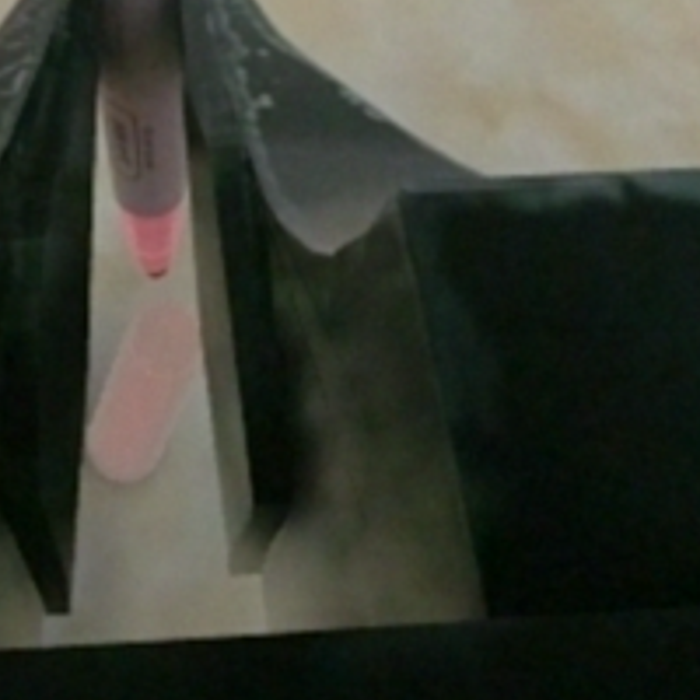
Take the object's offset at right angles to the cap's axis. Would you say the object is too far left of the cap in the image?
Yes
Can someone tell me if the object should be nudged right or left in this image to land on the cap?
It should be nudged right.
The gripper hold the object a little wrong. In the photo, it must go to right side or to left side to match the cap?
Right side
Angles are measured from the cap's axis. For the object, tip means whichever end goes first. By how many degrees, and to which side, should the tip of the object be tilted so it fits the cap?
11° to the left
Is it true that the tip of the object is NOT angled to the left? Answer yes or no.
yes
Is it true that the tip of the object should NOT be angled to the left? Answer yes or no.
no
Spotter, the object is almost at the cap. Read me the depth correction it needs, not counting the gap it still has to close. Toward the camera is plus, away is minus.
+8.3 mm
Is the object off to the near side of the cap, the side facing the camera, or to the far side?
far
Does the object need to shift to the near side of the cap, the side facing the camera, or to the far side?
near
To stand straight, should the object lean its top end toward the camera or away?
away
